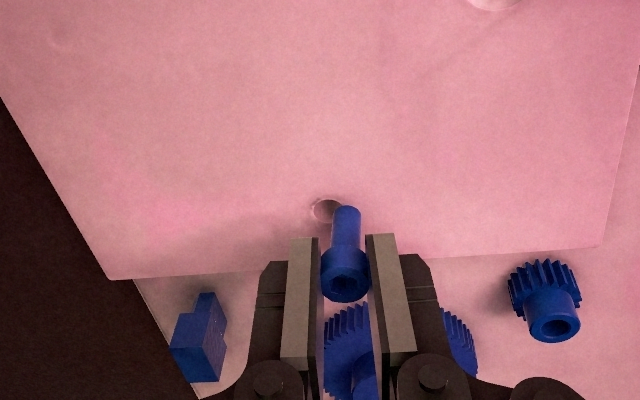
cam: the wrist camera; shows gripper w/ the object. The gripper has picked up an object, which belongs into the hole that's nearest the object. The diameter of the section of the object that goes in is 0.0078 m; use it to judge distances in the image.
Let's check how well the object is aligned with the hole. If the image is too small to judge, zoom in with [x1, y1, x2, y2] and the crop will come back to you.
[260, 160, 410, 310]
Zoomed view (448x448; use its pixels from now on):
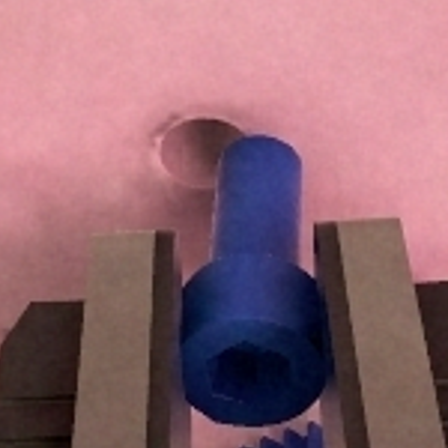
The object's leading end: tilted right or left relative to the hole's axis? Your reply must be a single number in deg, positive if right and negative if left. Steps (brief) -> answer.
Leading end at [260, 165]
20 mm back along its center line: [252, 316]
If it were straight, that would be at [253, 326]
The difference has a component of 2.1 px left
At about 12.17 px/mm, that's 2.1 / 12.17 = 0.2 mm
Its rear end leans asin(0.2 / 20) = 1° that way, so its leading end points right
Answer: 1
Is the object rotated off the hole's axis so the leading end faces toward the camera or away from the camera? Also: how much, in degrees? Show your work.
If it were straight, the object would be seen about 41° from end-on
It's seen about 38° from end-on
Its rear end leans 41 - 38 = 3° toward the camera, so its leading end points away from the camera
Answer: away, 3°
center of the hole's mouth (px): [206, 155]
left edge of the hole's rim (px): [160, 152]
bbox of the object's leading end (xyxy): [217, 131, 302, 198]
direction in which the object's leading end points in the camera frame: [0.07, -0.60, 0.80]
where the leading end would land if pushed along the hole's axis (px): [260, 155]
